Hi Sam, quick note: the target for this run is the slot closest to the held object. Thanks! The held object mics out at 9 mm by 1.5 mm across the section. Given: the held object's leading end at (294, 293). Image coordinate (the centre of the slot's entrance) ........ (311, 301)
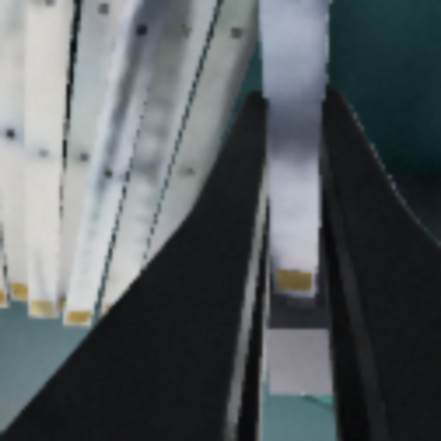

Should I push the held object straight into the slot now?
Not yet. Tilt the held object's rear end 3° farther from the camera, pivoting on its leading end. Roll it 5° counterclockwise, as seen from its rear end. Shift the held object 4 mm right. Then push it straight in.

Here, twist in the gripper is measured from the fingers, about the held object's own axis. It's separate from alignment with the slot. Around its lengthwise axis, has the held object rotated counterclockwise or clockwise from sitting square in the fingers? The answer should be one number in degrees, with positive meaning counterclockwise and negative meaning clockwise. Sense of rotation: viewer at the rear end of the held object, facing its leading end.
-7

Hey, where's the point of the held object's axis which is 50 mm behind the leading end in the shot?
(294, 171)

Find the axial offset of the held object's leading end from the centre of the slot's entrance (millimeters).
4 mm

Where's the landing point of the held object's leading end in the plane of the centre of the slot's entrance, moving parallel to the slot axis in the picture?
(294, 301)
